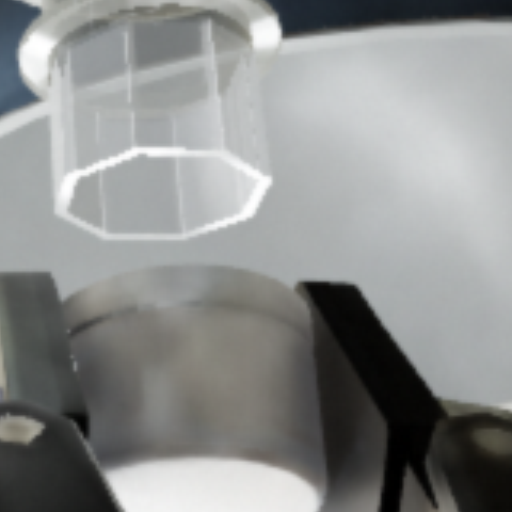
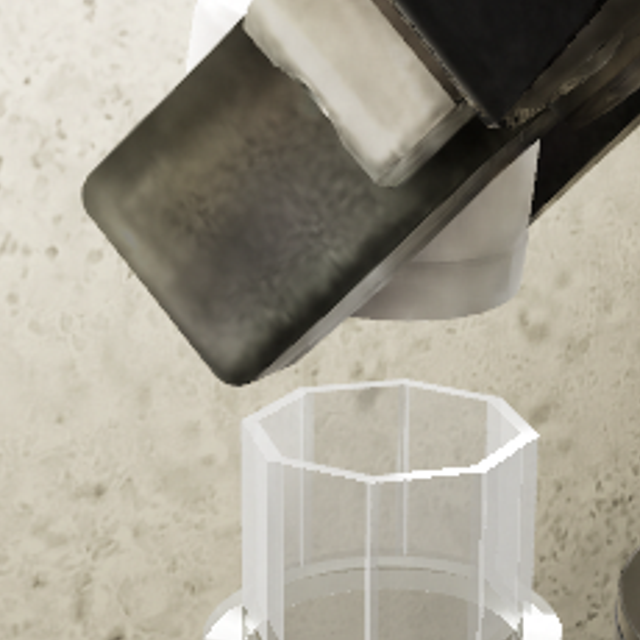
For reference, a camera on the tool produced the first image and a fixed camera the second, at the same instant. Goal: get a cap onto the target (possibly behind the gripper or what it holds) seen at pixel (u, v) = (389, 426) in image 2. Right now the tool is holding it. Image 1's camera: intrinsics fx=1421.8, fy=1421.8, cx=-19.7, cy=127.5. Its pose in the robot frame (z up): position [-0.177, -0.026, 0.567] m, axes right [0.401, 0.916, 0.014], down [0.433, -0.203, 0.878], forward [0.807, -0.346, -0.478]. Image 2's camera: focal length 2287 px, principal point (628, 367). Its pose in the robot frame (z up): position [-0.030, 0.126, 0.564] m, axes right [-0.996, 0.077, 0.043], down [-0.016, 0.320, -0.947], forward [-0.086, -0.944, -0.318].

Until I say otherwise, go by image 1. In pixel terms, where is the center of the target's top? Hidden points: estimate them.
(160, 197)
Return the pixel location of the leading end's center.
(174, 331)
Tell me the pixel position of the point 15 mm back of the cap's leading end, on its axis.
(185, 450)
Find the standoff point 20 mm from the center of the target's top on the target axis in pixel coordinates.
(173, 356)
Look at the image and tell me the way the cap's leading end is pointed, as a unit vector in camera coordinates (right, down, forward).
[0.00, -0.80, 0.60]
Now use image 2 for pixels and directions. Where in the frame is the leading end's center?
(345, 256)
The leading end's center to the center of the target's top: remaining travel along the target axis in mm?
15.5 mm
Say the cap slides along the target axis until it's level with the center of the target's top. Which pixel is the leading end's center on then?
(344, 423)
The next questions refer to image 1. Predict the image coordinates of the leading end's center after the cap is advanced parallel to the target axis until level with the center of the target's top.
(164, 211)
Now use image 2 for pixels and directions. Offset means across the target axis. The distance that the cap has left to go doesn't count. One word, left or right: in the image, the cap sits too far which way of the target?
left
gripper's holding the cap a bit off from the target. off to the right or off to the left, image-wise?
to the left
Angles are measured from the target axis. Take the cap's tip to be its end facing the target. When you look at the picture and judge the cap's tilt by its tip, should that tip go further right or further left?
The tip should go further right.
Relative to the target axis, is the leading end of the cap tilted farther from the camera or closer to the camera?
farther
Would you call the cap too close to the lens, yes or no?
No
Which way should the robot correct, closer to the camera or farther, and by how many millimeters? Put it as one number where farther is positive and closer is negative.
-0.8 mm
